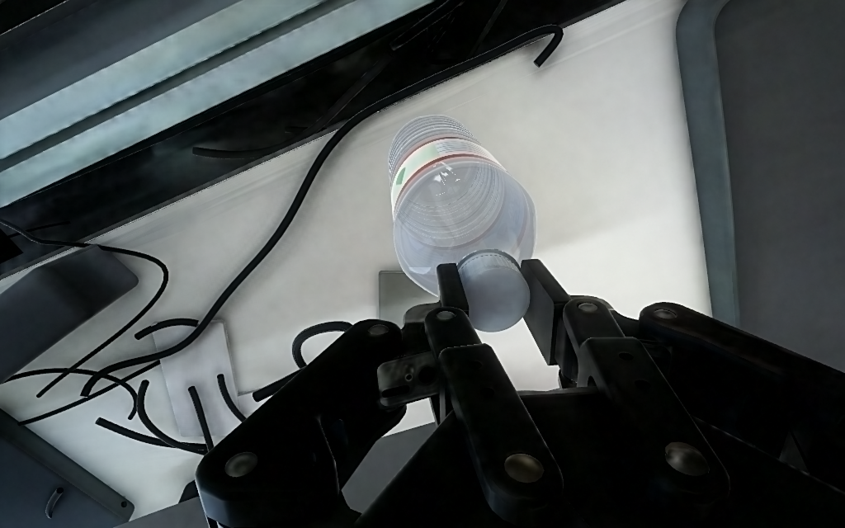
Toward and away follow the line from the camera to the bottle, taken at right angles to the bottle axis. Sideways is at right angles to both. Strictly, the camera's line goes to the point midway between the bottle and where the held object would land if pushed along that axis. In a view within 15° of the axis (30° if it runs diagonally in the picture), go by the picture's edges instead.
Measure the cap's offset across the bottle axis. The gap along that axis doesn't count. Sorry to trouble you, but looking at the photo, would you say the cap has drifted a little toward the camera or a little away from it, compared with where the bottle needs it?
away
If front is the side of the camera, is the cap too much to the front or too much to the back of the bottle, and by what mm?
Too much to the back, 2 mm.
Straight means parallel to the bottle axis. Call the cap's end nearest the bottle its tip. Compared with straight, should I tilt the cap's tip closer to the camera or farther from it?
Closer to the camera.
